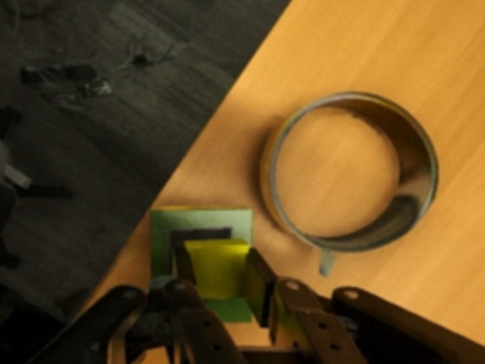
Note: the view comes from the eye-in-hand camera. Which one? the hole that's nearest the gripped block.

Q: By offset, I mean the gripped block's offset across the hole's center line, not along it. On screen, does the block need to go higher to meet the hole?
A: Yes
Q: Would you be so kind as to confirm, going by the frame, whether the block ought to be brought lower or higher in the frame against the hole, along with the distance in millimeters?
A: Higher, 2.9 mm
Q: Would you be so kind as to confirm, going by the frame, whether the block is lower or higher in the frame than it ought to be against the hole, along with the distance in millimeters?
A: Lower, 2.9 mm
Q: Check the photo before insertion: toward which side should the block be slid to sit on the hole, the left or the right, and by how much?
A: The left, 5.7 mm
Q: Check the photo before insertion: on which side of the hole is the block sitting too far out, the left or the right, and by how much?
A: The right, 5.7 mm
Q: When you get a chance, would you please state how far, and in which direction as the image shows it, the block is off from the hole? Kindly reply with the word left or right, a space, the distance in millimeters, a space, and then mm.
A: right 5.7 mm
